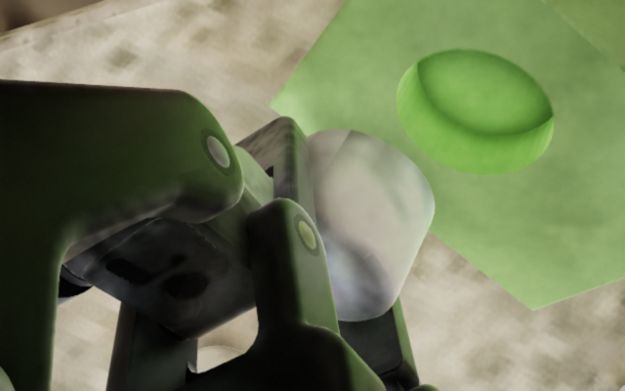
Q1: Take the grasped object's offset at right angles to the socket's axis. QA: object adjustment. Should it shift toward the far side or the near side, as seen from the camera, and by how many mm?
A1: Near side, 10.4 mm
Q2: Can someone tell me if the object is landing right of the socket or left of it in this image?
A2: It's landing left of it.
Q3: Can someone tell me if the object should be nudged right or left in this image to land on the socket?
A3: It should be nudged right.
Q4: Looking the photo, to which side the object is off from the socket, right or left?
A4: Left
